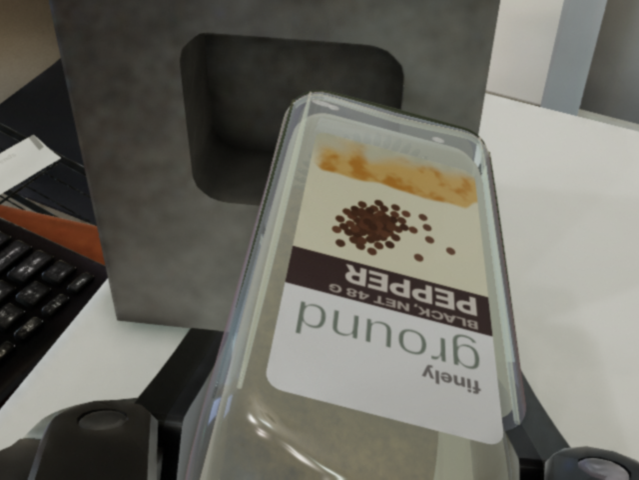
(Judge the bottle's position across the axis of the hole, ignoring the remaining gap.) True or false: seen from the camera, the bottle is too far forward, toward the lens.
False

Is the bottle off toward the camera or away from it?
away

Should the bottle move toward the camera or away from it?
toward

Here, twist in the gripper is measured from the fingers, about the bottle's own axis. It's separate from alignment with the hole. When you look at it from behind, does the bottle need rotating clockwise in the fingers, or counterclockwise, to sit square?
counterclockwise

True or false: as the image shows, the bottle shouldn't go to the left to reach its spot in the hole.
False

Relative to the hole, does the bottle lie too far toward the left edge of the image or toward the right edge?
It lies too far toward the right edge.

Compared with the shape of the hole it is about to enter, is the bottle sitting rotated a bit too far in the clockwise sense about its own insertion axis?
Yes

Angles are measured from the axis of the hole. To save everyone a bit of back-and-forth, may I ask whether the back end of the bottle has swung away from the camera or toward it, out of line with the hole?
Toward

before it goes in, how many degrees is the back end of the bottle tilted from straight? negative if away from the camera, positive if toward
+7°
